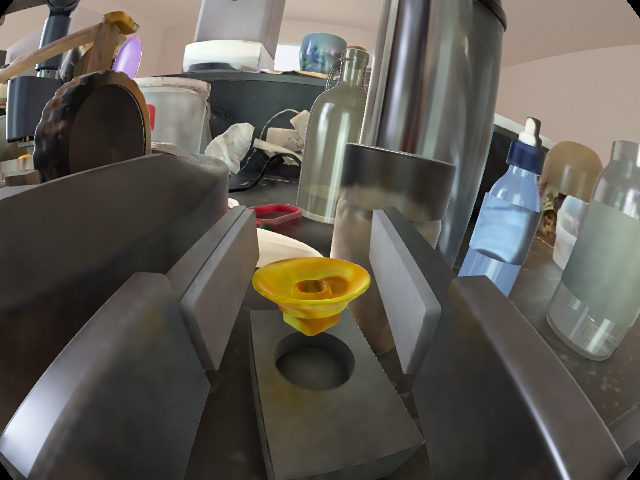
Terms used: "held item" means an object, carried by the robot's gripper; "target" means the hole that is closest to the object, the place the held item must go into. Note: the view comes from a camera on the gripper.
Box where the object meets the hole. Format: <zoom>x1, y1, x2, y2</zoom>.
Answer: <zoom>210, 280, 380, 450</zoom>
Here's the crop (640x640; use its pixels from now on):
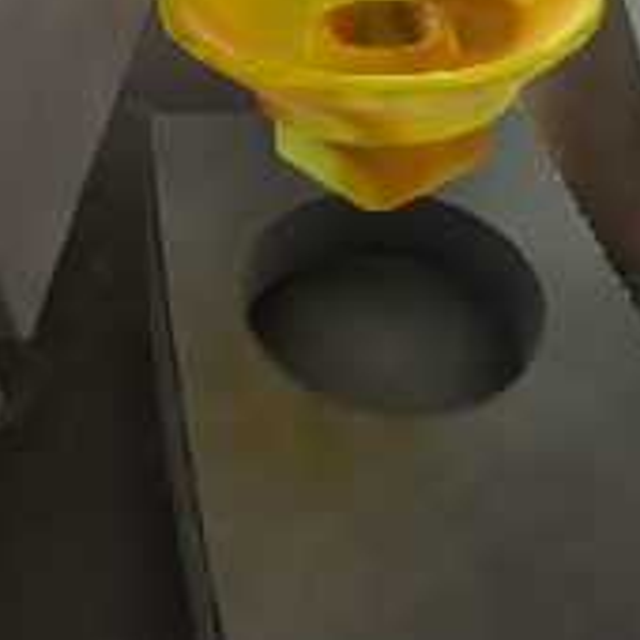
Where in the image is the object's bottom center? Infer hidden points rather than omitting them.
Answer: x=382, y=154
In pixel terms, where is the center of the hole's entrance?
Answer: x=394, y=292
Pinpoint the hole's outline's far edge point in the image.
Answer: x=411, y=192
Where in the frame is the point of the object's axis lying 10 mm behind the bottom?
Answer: x=382, y=55
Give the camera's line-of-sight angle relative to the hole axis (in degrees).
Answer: 43 degrees
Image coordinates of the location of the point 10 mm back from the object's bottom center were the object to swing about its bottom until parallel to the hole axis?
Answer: x=397, y=65
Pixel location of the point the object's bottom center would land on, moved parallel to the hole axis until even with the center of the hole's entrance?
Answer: x=364, y=261
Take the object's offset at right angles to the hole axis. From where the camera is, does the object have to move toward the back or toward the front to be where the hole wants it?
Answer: front
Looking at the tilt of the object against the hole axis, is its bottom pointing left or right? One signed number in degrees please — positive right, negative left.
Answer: 9
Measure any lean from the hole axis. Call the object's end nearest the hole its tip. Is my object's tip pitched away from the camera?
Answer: No.
